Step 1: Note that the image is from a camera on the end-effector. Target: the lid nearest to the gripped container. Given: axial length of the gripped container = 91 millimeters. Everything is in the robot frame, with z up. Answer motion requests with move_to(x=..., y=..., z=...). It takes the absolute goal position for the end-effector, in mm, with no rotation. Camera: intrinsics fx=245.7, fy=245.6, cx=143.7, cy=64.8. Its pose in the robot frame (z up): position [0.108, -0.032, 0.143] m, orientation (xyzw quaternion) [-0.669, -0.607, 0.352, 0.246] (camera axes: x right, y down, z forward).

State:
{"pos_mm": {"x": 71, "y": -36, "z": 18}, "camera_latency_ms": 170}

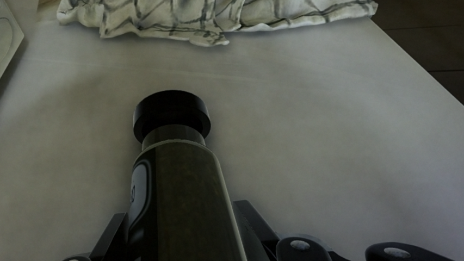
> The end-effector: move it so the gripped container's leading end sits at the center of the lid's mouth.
move_to(x=63, y=-36, z=21)
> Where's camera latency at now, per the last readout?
170 ms
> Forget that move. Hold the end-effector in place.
move_to(x=71, y=-36, z=18)
